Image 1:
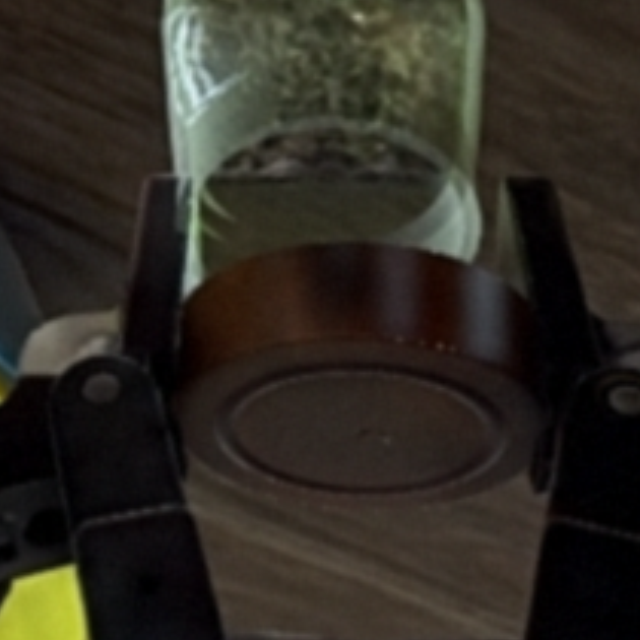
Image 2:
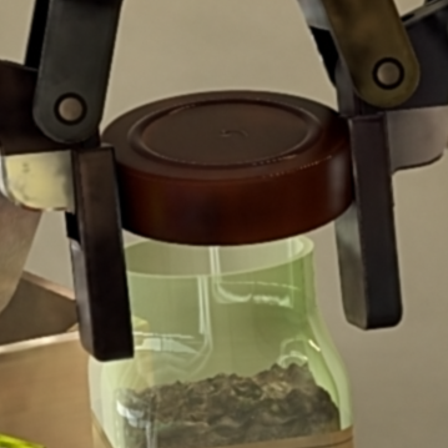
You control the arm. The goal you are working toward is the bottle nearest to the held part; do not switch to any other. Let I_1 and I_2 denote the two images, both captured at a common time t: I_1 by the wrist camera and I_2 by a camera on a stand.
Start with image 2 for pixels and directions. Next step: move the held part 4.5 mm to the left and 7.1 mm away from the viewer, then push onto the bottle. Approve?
No. Tilt the held part's back end 10 degrees away from the viewer, pivoting on its leading end. Then make that move, and guide it straight on.
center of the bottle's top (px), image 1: (326, 230)
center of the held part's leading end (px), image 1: (355, 341)
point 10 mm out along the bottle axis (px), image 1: (328, 290)
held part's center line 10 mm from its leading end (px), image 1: (358, 416)
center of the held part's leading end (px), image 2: (228, 197)
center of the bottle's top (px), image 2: (207, 252)
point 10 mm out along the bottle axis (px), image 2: (203, 198)
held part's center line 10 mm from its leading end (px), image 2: (225, 144)
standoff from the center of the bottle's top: 11.3 mm
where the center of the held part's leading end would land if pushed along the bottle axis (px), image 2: (232, 259)
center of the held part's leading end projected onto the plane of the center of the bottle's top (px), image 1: (352, 272)
